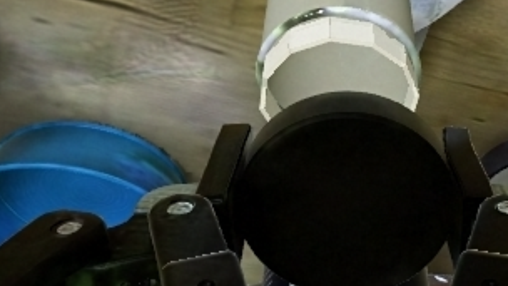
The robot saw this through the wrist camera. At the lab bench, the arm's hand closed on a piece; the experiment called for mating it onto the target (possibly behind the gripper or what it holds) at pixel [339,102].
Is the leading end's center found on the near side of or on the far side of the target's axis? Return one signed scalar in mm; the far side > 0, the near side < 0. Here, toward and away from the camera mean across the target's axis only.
0
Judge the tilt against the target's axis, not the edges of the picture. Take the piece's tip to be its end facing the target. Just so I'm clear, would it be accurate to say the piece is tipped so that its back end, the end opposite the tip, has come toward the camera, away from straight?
Yes
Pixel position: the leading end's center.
(347, 183)
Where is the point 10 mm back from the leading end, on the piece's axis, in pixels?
(347, 205)
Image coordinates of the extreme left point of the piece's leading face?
(243, 184)
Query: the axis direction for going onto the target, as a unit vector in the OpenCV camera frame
[-0.08, -0.67, 0.74]
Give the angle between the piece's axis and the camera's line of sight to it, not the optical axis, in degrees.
30°
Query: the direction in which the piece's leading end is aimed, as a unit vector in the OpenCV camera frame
[-0.09, -0.43, 0.90]
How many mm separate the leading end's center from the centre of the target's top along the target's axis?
30 mm
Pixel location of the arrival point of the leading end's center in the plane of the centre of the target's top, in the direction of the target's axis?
(346, 103)
